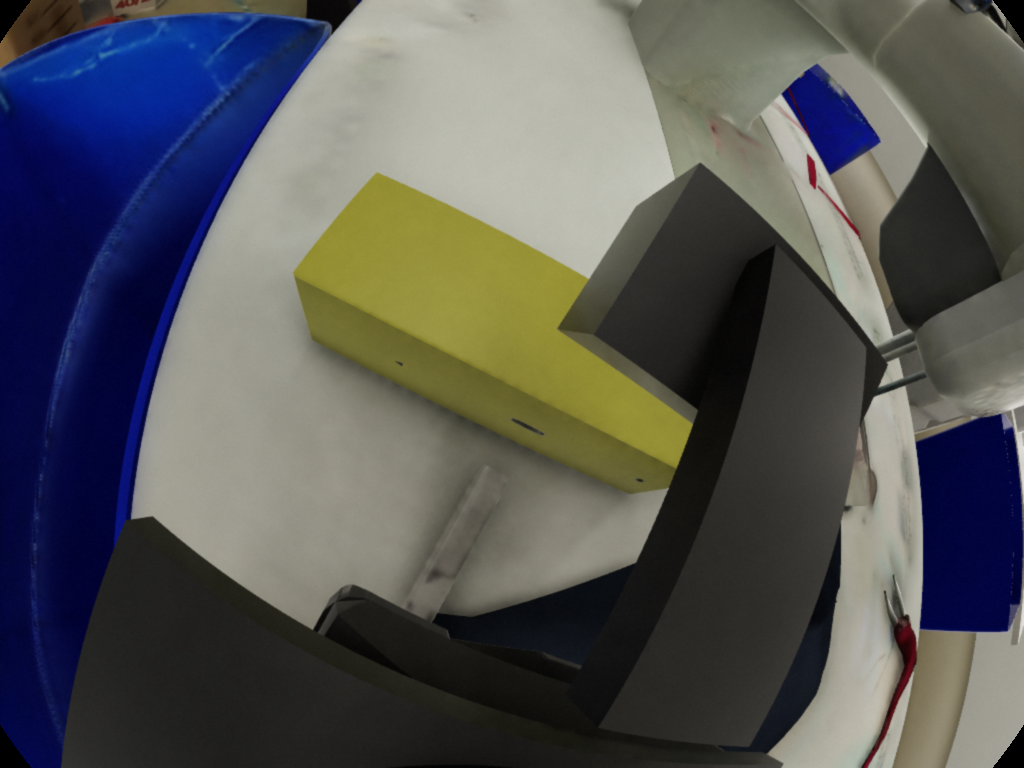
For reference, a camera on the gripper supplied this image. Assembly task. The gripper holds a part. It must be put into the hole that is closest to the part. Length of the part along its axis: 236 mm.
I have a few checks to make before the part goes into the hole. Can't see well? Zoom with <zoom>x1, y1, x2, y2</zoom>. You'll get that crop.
<zoom>360, 370, 610, 620</zoom>
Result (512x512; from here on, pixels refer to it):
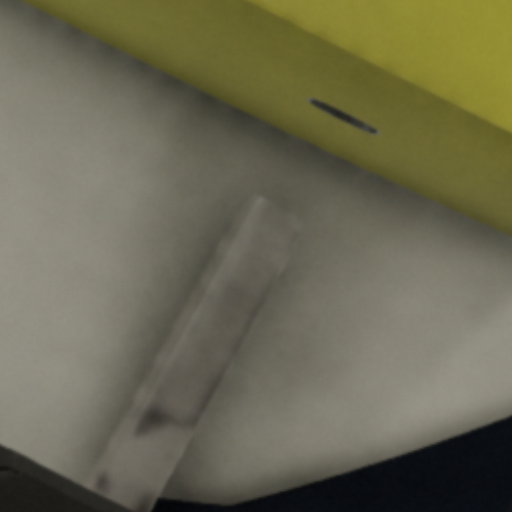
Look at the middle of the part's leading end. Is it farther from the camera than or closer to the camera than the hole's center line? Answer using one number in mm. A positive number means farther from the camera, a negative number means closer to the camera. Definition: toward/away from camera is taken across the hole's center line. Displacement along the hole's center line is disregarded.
2.7
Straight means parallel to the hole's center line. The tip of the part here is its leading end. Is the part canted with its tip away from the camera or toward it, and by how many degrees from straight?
Tip toward the camera, 2°
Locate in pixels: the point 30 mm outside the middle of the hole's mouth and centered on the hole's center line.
(279, 279)
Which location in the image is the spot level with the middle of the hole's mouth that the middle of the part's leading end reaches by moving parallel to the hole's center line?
(316, 111)
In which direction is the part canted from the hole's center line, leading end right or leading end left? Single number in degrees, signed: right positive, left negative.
6
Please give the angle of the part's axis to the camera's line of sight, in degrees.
81°
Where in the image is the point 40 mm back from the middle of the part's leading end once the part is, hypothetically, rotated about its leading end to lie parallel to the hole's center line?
(186, 428)
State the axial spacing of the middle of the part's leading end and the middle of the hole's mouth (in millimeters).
18.2 mm
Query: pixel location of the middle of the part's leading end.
(278, 206)
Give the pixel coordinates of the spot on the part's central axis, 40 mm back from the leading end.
(162, 416)
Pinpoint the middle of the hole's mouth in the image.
(343, 116)
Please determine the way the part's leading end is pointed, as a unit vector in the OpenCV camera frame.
[0.46, -0.82, 0.35]
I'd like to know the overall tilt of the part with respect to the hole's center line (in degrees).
7°
